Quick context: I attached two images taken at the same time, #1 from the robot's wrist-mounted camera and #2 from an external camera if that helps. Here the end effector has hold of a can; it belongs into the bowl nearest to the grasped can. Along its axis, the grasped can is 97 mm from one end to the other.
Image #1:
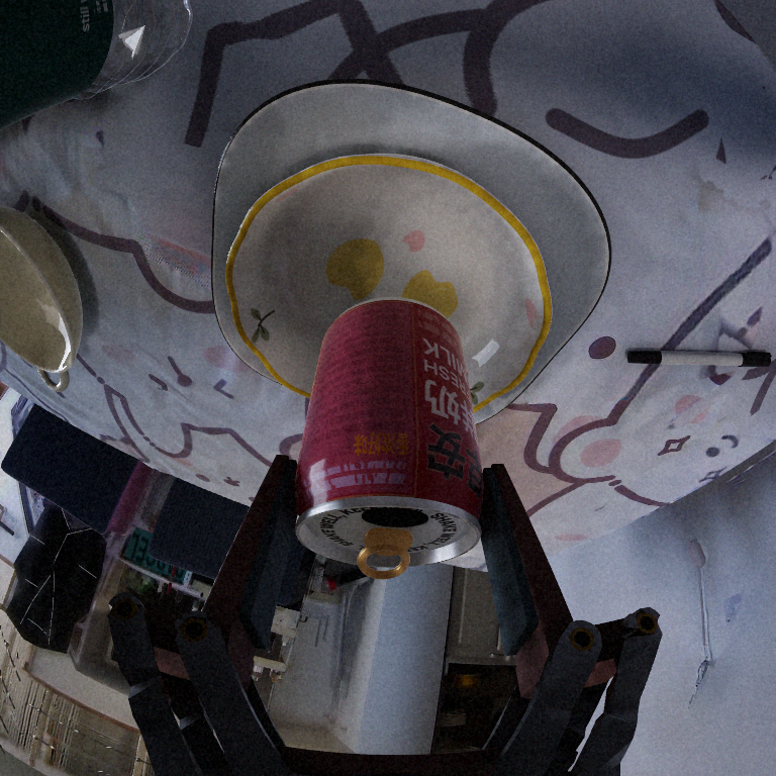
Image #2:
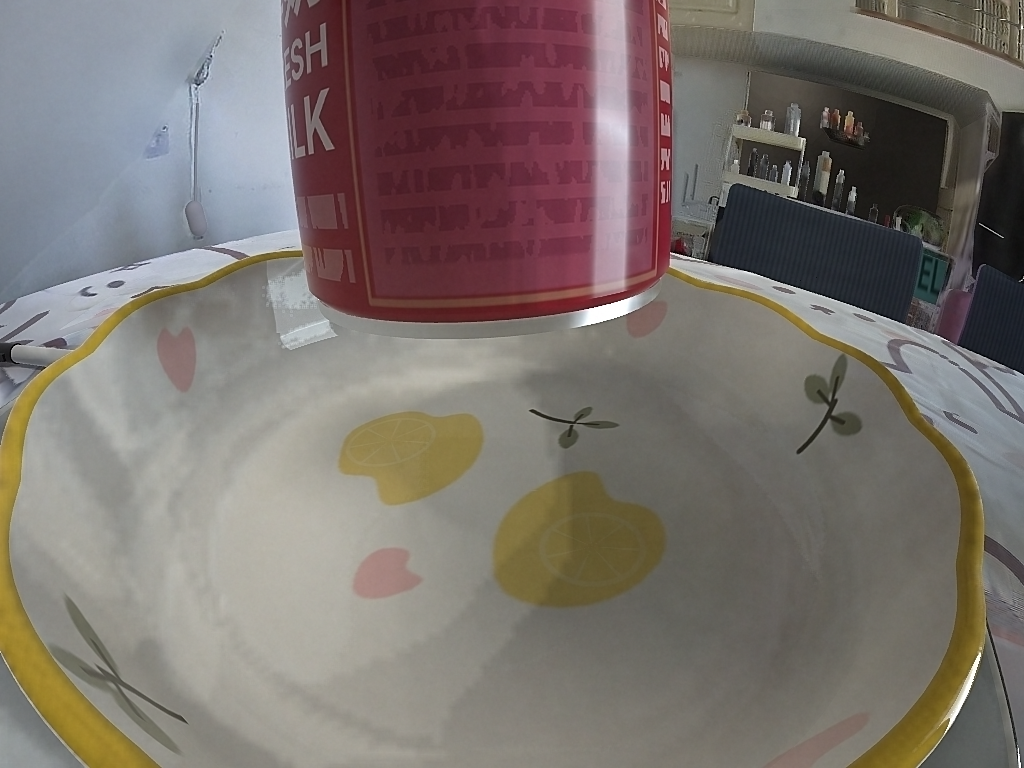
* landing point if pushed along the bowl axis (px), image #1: (393,346)
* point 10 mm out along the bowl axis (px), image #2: (506,268)
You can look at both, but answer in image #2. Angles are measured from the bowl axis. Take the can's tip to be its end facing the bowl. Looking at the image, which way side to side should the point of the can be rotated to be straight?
Left
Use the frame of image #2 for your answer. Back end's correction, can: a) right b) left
a
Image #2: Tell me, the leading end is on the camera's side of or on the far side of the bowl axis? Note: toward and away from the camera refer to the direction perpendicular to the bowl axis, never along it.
far side
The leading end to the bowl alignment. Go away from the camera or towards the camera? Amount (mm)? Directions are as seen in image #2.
towards, 14.6 mm
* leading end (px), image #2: (489,277)
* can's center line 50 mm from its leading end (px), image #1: (390,443)
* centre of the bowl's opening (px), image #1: (381,322)
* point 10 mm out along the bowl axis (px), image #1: (377,336)
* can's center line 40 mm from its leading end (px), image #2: (476,58)
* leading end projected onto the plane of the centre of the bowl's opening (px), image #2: (487,301)
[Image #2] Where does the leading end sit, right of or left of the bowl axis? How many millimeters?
left, 2.8 mm
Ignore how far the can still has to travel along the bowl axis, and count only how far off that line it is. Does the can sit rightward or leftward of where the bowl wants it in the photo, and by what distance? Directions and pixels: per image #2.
Leftward, 2.8 mm
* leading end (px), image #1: (392,353)
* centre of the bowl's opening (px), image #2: (501,329)
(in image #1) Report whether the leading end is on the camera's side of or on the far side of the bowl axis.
far side
